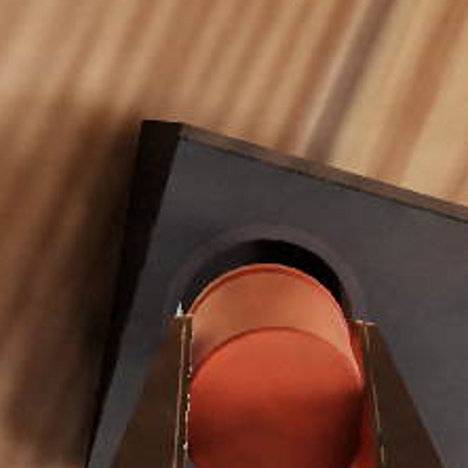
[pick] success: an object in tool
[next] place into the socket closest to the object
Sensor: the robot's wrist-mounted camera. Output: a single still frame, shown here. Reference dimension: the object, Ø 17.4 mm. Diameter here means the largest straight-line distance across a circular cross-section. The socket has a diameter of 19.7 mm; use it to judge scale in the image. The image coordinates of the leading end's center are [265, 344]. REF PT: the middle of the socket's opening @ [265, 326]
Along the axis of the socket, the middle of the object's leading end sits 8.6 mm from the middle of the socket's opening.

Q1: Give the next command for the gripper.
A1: It's lined up and straight, so push it straight in.
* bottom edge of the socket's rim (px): [264, 411]
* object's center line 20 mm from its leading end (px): [273, 405]
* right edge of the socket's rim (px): [353, 325]
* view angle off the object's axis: 16°
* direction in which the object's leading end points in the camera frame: [-0.03, -0.24, 0.97]
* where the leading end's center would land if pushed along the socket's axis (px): [262, 325]
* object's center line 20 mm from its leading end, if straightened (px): [272, 400]
